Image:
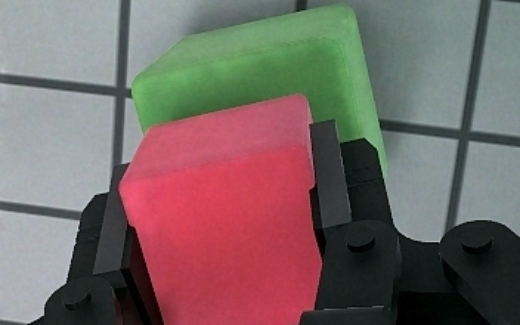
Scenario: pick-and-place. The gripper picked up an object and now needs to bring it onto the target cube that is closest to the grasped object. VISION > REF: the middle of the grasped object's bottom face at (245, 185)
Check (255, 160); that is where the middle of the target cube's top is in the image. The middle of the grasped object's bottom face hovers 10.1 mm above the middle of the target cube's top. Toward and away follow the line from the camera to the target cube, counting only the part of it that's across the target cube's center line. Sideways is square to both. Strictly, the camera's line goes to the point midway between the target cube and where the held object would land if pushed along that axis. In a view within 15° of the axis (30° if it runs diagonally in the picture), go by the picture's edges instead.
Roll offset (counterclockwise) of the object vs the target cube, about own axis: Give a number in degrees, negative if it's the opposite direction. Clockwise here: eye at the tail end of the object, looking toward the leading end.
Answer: 0
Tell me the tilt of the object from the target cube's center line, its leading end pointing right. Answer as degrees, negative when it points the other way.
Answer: -6
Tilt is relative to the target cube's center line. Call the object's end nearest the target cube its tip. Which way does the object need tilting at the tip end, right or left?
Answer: Right
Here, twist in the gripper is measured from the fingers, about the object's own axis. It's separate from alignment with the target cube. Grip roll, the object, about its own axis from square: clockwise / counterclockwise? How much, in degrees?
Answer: 0°
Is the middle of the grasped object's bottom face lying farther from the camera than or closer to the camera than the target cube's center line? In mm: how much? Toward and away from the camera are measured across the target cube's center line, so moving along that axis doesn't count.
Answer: farther, 2.6 mm
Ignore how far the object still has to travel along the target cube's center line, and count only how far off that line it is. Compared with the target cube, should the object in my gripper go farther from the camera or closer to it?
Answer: It should go closer to the camera.
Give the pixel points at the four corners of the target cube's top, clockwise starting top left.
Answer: (128, 83), (335, 39), (379, 236), (181, 271)
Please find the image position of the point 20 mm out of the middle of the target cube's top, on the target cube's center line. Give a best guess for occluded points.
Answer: (240, 189)
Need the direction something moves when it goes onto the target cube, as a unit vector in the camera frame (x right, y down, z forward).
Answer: [0.12, -0.29, 0.95]
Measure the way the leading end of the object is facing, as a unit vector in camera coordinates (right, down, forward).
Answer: [0.03, -0.32, 0.95]
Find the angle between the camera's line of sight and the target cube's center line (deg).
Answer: 19°
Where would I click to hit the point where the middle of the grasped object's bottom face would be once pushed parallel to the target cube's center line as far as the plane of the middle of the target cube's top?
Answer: (252, 171)
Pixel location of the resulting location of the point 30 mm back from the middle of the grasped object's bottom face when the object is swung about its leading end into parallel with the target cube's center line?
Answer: (220, 236)
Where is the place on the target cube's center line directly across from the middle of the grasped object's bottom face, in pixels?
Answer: (248, 174)
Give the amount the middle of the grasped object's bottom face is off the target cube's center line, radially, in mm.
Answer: 2.6 mm
